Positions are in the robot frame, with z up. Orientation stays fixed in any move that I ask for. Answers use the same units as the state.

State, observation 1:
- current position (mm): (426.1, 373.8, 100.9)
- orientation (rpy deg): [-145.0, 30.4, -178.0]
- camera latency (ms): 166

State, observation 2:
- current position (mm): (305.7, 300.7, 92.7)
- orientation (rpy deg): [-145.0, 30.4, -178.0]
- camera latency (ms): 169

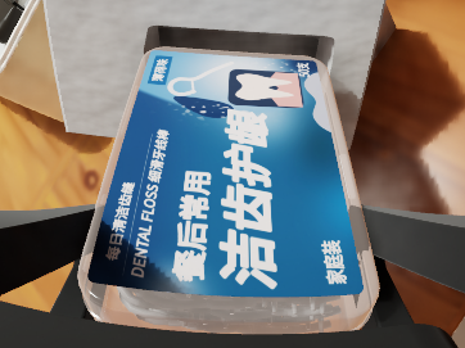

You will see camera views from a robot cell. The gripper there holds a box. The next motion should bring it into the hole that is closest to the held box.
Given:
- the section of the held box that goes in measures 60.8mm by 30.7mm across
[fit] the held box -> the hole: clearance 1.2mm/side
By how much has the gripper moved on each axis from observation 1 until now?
(-120.4, -73.1, -8.2)
